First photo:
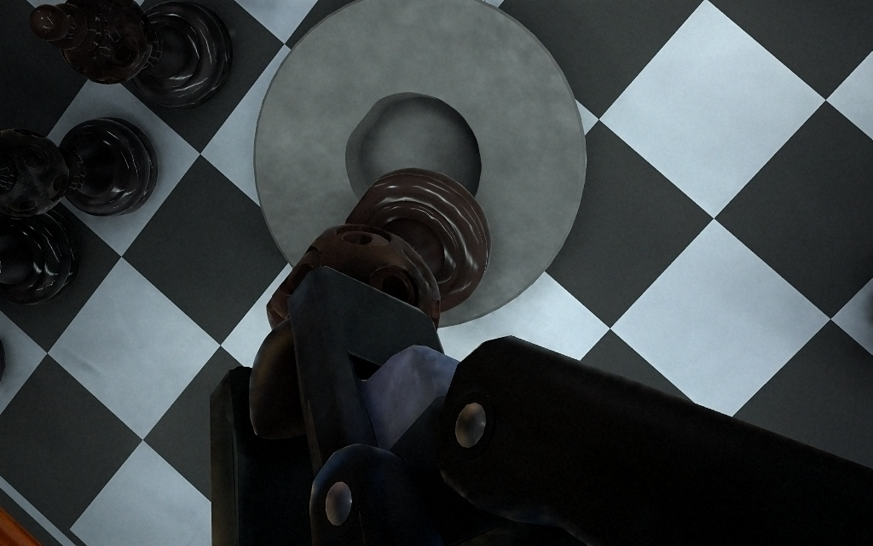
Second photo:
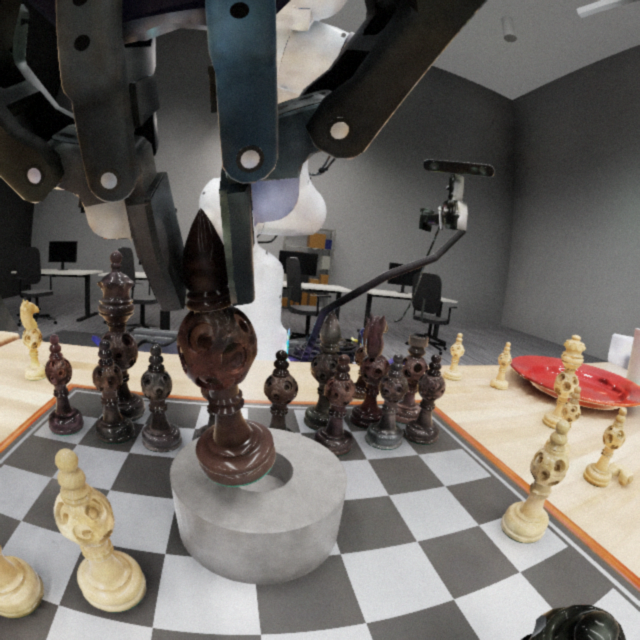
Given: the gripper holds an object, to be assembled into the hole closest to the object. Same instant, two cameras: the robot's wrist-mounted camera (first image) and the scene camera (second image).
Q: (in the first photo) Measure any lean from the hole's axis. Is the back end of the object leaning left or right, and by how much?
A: Left, 2°
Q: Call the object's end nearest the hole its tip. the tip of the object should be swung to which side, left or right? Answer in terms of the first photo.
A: left
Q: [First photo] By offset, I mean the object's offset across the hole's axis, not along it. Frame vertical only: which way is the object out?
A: Toward the bottom
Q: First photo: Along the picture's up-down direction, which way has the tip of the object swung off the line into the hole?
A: Upward
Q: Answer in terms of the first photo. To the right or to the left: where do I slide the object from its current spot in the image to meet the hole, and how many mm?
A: To the left, 5 mm
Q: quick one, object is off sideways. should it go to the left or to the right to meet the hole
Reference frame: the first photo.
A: to the left
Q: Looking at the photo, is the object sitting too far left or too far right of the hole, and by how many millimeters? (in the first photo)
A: Too far right, 5 mm
